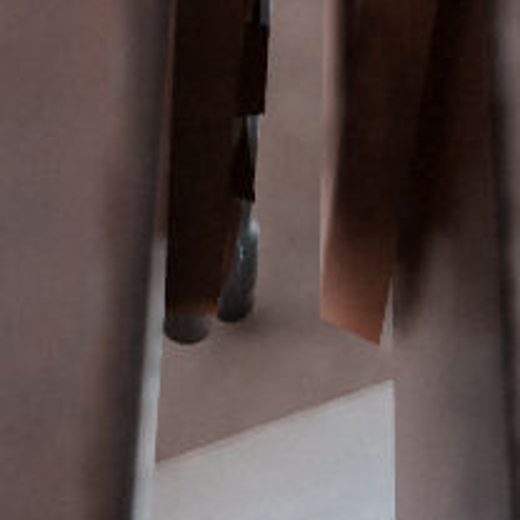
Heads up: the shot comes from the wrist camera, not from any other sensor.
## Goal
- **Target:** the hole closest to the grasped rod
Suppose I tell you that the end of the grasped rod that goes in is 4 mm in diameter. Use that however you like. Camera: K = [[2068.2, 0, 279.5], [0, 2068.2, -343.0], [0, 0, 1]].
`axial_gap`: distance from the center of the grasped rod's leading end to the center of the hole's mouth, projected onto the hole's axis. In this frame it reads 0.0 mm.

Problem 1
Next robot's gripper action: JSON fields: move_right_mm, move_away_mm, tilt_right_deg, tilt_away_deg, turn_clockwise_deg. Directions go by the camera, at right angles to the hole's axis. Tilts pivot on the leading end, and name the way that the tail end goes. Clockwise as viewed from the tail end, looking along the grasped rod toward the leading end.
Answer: {"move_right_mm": -3.5, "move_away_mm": -1.5, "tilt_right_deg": 1, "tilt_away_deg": 10, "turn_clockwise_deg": 0}
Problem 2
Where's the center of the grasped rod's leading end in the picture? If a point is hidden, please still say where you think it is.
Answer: (229, 309)
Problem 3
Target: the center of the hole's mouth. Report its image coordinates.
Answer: (186, 320)
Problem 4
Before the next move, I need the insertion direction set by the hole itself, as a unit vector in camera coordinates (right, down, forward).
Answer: [-0.08, 0.80, 0.59]
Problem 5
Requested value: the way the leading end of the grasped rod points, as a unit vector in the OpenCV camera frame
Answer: [-0.06, 0.69, 0.72]
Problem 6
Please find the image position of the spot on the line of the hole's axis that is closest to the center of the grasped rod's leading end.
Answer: (186, 320)
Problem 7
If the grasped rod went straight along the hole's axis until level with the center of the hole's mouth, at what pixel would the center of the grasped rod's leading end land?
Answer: (229, 309)
